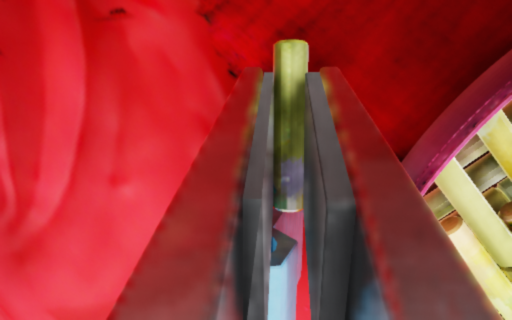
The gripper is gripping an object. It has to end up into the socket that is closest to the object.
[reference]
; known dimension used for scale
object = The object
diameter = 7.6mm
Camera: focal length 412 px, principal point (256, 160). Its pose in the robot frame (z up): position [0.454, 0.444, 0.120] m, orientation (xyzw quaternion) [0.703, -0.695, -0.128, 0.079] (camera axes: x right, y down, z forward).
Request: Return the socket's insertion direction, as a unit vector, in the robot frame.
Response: [-1.00, 0.00, 0.00]

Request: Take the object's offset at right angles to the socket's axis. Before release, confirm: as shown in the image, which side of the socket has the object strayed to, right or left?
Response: Right

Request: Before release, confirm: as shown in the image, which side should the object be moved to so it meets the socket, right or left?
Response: Left

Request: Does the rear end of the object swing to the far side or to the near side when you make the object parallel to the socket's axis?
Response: near side

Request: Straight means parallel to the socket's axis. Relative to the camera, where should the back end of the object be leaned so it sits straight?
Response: Toward the camera

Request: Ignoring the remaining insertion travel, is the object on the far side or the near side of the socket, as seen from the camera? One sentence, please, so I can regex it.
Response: It is on the far side.

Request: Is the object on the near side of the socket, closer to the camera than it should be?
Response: No

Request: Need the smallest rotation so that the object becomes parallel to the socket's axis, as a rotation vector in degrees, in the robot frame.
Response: [0, -9, -1]

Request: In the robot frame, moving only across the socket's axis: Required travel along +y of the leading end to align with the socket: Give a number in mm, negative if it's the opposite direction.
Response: +9.0

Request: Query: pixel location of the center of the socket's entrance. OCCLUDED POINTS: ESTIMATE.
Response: (247, 243)

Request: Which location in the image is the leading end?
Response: (289, 208)

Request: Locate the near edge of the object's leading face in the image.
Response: (290, 213)

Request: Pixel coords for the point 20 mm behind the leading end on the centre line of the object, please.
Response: (290, 120)

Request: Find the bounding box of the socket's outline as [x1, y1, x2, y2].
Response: [217, 230, 276, 259]

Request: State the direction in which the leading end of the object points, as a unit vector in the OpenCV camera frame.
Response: [0.00, 0.99, 0.13]

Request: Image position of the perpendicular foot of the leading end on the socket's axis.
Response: (247, 220)

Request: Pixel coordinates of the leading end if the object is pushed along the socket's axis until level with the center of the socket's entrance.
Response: (288, 230)
